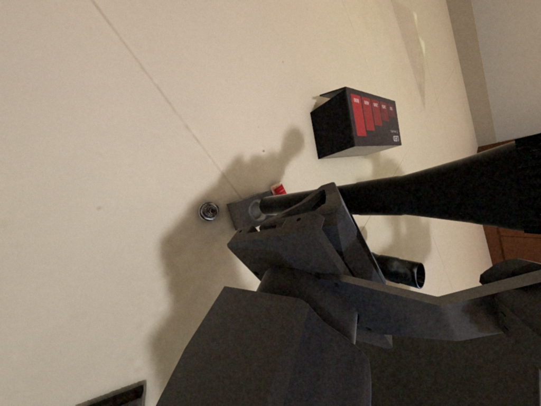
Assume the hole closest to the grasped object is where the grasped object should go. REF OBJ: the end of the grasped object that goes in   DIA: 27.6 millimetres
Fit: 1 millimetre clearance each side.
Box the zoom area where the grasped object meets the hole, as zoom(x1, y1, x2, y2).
zoom(210, 150, 310, 250)
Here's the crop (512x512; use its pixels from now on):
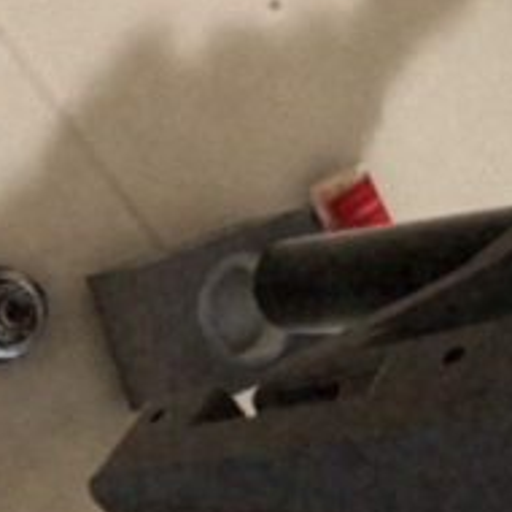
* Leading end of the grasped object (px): (291, 285)
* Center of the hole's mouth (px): (250, 308)
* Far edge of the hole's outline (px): (292, 305)
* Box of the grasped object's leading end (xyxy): [252, 240, 328, 332]
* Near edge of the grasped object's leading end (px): (252, 288)
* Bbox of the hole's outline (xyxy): [204, 258, 292, 359]
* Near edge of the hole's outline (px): (204, 311)
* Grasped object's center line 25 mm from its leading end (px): (341, 281)
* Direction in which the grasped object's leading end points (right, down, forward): [-0.58, 0.06, 0.81]
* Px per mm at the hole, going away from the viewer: 3.0
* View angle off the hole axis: 28.7°
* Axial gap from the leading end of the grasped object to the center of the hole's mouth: 3.8 mm
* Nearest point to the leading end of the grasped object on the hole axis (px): (256, 308)
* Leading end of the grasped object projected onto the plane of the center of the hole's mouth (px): (284, 286)
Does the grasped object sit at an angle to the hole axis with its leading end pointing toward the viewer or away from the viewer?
Toward
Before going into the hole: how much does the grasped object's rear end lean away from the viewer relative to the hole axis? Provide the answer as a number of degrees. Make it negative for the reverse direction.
2.7
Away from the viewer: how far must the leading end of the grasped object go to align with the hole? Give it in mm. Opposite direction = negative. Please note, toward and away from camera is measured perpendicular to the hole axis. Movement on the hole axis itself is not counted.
-12.5
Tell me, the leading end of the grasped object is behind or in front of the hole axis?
Behind
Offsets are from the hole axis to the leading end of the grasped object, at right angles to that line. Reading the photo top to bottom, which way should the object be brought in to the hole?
Toward the bottom
